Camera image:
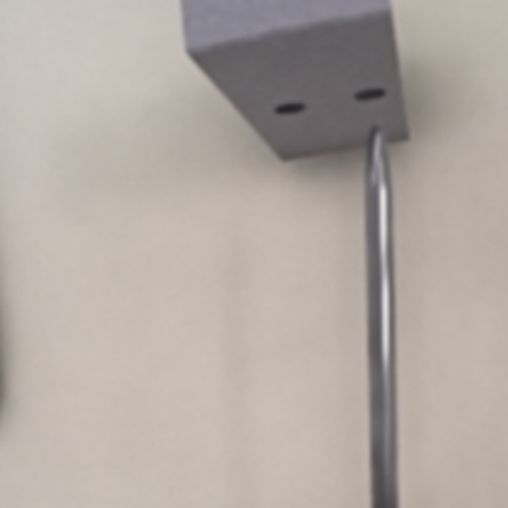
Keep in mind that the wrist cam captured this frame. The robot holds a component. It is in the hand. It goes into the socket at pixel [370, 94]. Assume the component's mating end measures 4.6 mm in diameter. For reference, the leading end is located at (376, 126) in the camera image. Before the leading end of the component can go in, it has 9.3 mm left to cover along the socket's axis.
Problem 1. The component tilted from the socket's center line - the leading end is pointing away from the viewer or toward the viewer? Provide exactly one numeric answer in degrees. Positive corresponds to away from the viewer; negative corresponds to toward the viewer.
0.5
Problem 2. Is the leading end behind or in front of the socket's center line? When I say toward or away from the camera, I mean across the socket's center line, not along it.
In front
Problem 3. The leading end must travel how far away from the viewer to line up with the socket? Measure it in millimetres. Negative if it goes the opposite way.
9
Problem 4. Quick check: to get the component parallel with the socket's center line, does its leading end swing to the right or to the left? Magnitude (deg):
7.0° left
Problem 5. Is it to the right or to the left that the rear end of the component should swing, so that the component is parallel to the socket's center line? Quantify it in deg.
7.0° right
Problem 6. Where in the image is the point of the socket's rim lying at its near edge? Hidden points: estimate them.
(369, 89)
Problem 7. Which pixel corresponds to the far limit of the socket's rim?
(371, 99)
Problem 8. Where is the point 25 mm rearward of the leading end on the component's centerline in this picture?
(380, 274)
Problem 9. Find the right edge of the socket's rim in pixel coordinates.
(386, 92)
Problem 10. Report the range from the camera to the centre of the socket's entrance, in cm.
13.6 cm
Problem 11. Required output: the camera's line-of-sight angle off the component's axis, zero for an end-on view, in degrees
72.4
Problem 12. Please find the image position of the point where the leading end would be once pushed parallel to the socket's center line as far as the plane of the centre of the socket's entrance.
(368, 76)
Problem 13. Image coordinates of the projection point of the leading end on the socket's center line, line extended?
(377, 142)
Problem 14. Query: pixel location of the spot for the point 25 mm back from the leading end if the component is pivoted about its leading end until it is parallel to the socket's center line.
(399, 273)
